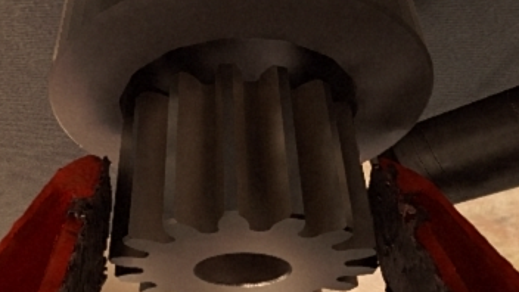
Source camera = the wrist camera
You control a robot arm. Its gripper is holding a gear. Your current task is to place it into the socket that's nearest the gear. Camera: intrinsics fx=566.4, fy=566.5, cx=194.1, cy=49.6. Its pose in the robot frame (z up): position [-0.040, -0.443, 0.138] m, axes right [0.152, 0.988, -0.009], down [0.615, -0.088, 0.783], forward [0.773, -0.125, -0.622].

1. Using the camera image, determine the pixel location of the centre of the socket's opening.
[237, 112]

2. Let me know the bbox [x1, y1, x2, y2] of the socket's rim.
[119, 37, 357, 166]

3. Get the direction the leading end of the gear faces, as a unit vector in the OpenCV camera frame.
[0.01, -0.76, 0.64]

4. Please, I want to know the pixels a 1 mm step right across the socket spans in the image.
5.4

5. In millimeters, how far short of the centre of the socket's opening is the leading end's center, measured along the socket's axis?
2 mm

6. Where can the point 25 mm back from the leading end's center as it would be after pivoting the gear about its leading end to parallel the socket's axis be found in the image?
[242, 268]

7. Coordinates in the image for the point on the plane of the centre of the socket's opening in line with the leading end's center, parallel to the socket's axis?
[236, 122]

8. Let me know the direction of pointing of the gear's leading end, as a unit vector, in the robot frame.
[0.03, 0.00, -1.00]

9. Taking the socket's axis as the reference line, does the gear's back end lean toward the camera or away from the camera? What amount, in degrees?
Toward, 2°

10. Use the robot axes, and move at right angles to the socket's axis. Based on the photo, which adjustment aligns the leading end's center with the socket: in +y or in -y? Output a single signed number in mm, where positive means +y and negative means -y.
1

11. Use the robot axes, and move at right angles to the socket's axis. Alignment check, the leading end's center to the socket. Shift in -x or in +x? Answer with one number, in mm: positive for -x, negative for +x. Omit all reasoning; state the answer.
3

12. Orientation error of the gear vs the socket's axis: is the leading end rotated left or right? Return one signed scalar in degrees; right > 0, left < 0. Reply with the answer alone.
0

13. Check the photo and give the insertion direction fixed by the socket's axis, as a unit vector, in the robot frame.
[0.00, 0.00, -1.00]

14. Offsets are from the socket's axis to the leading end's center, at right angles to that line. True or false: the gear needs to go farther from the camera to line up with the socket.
False

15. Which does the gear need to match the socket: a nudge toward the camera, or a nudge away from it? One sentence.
It needs a nudge toward the camera.

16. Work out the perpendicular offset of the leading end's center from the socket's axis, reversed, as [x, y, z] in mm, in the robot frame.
[-3.4, 0.5, 0.0]

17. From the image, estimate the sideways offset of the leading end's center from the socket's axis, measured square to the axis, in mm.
3 mm

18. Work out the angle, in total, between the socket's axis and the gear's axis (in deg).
2°
